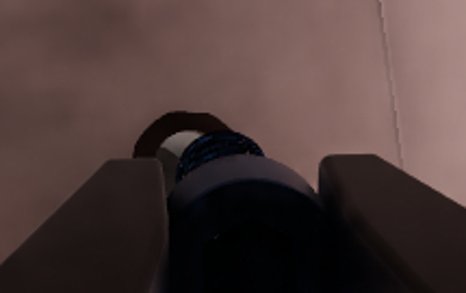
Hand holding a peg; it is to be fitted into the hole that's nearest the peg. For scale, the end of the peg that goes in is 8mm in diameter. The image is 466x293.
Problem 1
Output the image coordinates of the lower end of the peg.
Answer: [222, 175]

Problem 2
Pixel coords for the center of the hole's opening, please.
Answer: [193, 176]

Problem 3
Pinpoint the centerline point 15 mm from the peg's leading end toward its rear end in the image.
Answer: [236, 221]

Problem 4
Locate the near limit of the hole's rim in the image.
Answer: [152, 188]

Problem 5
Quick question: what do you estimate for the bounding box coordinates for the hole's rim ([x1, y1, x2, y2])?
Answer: [151, 131, 234, 223]

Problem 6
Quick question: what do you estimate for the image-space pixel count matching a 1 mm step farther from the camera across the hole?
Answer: 9.4

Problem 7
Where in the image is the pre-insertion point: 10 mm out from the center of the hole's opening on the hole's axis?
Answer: [239, 162]

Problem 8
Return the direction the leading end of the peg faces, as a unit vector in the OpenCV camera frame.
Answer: [-0.02, -0.02, 1.00]

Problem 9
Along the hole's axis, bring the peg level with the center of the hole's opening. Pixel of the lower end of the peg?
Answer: [148, 197]

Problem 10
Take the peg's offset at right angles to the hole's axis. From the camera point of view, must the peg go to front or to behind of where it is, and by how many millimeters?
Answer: To behind, 5.1 mm

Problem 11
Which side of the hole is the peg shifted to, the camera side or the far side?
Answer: The camera side, 5.1 mm.

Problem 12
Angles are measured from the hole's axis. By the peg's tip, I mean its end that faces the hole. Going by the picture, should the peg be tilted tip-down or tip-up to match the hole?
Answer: tip-down

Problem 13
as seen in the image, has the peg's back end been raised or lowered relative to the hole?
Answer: it's been lowered.

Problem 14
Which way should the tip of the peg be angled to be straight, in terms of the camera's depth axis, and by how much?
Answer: Toward the camera, 27°

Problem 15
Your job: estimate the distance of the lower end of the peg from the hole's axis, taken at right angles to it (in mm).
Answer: 5.1
